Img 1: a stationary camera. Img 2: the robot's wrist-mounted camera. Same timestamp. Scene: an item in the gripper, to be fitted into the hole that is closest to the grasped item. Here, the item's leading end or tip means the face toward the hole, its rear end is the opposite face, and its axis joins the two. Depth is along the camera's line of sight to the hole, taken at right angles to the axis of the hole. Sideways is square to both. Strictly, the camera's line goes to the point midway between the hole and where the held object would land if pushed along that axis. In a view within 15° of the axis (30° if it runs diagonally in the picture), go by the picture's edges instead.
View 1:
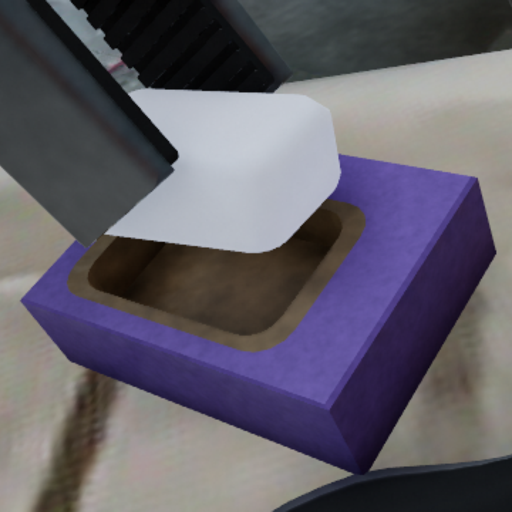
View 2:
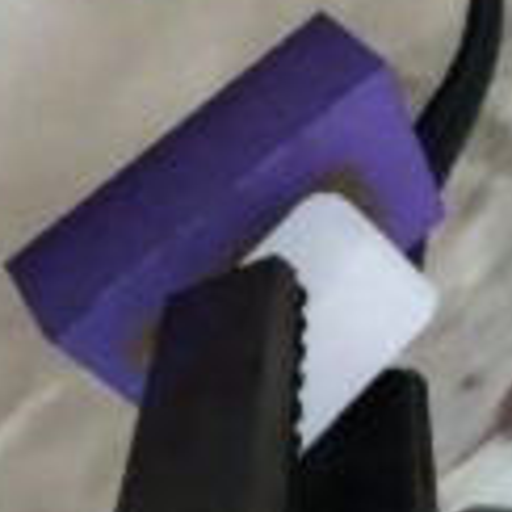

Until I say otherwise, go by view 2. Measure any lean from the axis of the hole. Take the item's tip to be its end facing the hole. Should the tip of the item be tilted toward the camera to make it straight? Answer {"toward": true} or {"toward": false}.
{"toward": true}

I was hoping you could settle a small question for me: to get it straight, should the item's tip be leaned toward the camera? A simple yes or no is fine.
Yes

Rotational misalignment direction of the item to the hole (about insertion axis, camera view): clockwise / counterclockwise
counterclockwise

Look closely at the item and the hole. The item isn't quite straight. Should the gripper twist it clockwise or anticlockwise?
clockwise

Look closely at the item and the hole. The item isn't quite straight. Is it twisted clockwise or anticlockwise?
anticlockwise

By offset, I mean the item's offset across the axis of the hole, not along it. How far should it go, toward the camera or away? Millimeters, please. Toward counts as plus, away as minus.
-4 mm

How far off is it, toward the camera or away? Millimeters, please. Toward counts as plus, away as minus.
+4 mm
